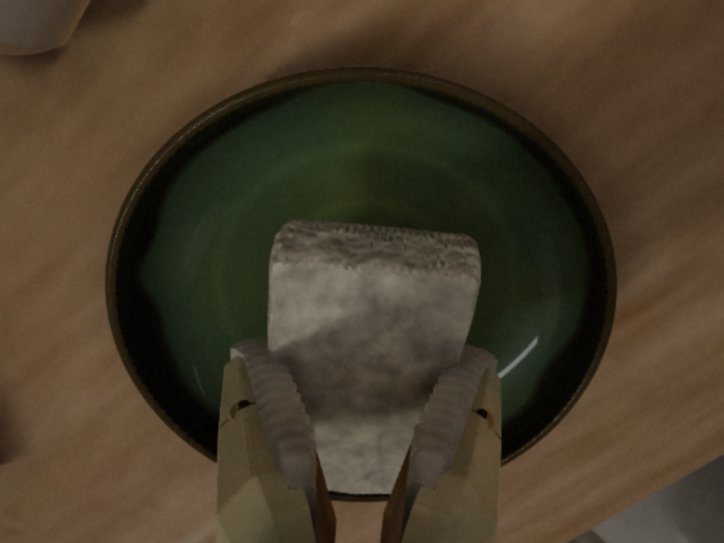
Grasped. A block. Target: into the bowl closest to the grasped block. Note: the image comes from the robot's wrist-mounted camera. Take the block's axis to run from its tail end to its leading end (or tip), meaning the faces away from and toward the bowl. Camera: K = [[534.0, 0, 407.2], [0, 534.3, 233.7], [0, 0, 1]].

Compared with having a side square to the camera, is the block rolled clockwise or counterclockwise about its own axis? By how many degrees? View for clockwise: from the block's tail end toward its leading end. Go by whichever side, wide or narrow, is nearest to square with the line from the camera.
2 degrees clockwise
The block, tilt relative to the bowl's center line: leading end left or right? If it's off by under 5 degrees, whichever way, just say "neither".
neither
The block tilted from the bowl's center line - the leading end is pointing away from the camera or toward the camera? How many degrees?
4 degrees toward
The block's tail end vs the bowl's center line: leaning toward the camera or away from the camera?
away
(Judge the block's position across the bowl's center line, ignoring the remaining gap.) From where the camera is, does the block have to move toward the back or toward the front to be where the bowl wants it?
front
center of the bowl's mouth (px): (367, 327)
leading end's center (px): (368, 342)
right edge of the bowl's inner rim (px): (602, 334)
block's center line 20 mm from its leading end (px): (365, 379)
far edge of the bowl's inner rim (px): (361, 495)
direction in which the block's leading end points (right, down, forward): [-0.02, -0.48, 0.87]
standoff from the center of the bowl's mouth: 5 mm
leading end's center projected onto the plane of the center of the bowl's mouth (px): (368, 334)
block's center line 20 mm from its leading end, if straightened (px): (367, 376)
